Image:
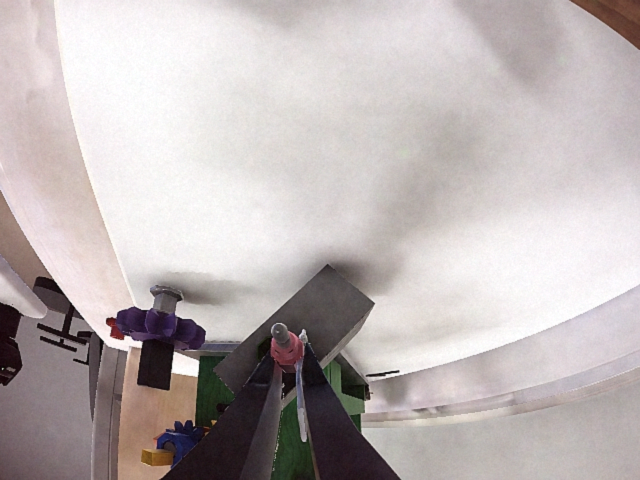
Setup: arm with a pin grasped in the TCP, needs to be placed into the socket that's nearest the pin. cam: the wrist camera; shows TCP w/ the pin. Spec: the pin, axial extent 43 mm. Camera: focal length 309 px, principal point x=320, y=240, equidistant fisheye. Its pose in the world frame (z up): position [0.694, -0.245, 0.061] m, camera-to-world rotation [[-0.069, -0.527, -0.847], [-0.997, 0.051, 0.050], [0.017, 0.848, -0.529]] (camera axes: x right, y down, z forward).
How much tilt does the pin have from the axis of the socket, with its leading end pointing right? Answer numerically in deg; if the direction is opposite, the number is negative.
1
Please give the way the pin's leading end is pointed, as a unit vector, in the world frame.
[-1.00, 0.08, 0.01]
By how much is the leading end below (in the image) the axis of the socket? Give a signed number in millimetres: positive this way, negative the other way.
3.0
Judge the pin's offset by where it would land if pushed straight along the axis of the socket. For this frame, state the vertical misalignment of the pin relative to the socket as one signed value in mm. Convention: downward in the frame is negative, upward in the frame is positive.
-3.0 mm
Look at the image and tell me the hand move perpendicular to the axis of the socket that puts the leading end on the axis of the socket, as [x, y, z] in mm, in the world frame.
[0.7, 6.9, -3.1]
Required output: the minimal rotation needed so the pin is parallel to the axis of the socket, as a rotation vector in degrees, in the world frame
[0, 0, -1]
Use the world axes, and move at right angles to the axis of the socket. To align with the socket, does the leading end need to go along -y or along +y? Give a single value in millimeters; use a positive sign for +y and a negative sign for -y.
6.9
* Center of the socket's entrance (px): x=273, y=352
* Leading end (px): x=291, y=359
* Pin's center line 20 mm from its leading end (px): x=286, y=348
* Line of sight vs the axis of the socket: 13°
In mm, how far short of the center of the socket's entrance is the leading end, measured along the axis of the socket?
Can't tell exactly when looking along the axis: about 0 to 13 mm. A side view would help.
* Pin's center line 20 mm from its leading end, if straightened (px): x=287, y=348
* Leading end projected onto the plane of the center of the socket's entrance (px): x=291, y=361
